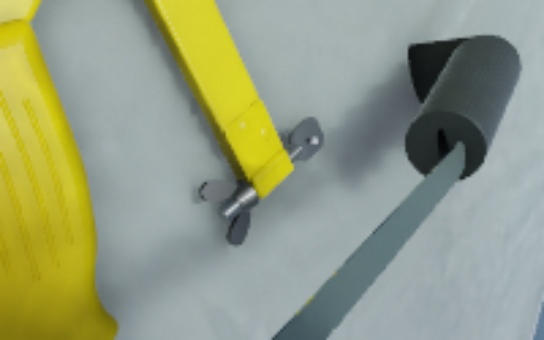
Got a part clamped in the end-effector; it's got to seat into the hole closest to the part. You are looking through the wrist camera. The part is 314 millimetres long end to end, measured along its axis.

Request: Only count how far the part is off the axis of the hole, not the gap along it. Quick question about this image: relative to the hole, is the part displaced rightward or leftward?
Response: It's displaced rightward.

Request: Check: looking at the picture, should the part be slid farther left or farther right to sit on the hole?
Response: Farther left

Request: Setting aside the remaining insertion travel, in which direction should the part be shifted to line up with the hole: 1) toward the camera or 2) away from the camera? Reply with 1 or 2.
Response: 2

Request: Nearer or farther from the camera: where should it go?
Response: farther

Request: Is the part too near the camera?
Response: Yes

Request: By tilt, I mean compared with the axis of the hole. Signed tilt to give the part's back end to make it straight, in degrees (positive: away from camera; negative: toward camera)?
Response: +12°

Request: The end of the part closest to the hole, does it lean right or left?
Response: It leans right.

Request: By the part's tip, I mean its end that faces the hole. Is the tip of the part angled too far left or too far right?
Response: Too far right

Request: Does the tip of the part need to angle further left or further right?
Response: Further left
